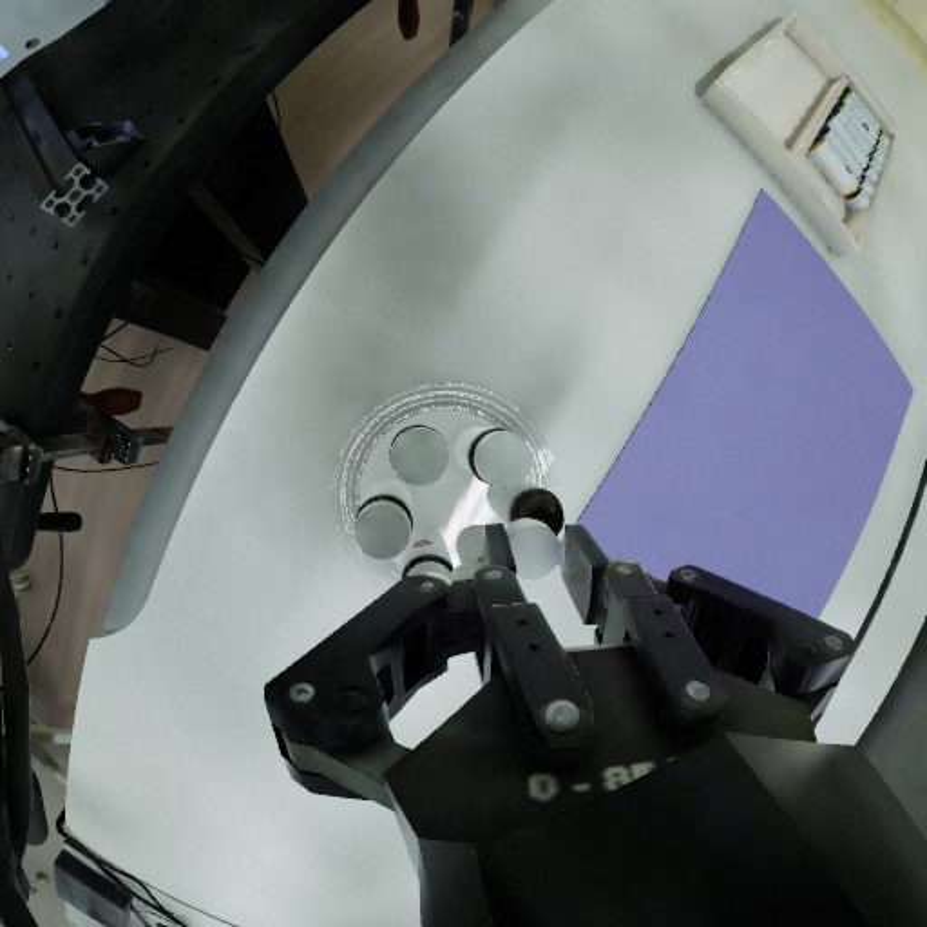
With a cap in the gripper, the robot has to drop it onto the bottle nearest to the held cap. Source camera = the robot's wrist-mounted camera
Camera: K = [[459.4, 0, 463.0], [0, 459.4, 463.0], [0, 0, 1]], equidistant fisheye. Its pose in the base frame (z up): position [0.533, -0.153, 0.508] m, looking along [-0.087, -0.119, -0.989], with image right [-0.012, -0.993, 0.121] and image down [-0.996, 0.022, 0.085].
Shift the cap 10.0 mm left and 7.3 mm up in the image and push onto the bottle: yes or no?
No. That move goes the wrong way. Shift the cap 10.0 mm right and 7.3 mm up in the image. Then push it straight on.
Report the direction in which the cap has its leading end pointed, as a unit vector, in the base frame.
[0.01, 0.00, -1.00]
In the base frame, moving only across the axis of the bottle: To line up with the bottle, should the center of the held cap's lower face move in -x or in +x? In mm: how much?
+x, 7.2 mm
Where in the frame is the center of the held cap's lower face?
(524, 543)
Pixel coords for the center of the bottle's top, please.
(543, 520)
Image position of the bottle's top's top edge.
(544, 498)
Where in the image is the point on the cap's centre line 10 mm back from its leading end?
(531, 550)
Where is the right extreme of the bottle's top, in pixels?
(564, 519)
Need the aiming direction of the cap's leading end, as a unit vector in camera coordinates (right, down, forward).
[-0.12, -0.09, 0.99]
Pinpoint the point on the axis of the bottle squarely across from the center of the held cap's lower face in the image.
(549, 524)
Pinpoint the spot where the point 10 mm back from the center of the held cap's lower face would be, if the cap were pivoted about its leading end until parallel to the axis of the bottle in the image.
(530, 550)
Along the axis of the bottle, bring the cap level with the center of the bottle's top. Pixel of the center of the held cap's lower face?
(519, 538)
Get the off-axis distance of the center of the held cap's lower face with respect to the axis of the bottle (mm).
12.4 mm
